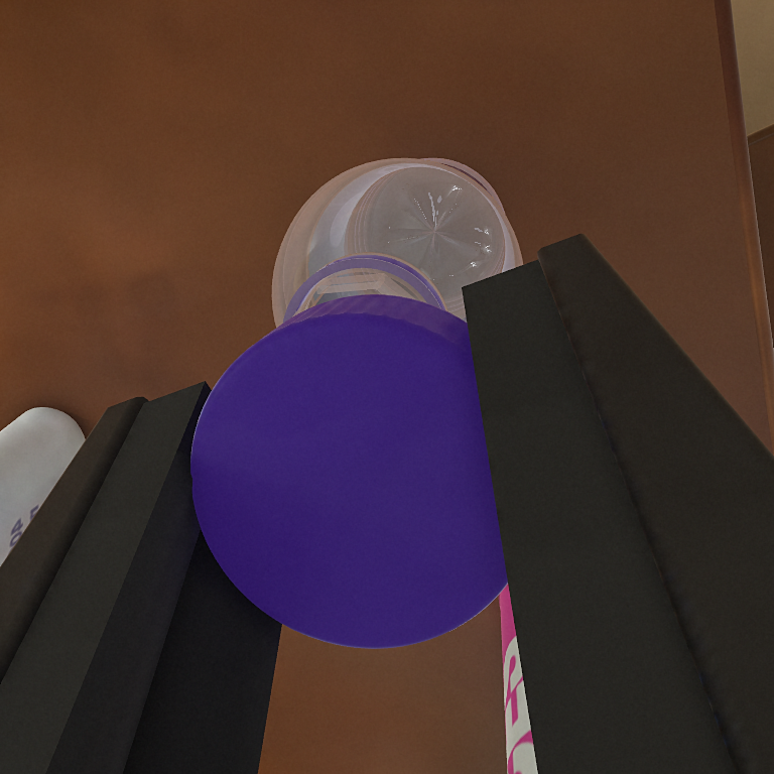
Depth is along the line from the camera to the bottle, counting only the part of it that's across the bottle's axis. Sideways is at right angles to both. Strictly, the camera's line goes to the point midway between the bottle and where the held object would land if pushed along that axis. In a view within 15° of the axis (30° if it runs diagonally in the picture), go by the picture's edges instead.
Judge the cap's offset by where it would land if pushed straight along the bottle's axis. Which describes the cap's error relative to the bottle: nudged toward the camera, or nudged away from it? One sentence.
It's nudged toward the camera.

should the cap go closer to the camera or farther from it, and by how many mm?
farther from the camera, 7.8 mm

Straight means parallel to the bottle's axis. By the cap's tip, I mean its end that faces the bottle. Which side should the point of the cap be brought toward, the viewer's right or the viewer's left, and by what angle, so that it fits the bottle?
The viewer's left, 4°

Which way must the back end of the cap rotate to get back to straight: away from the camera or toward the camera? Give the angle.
Away from the camera, 3°

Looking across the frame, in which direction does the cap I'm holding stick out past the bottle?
To the right.

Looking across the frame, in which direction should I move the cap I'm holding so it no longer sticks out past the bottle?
To the left.

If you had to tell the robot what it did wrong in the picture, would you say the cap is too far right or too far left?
I'd say it's too far right.
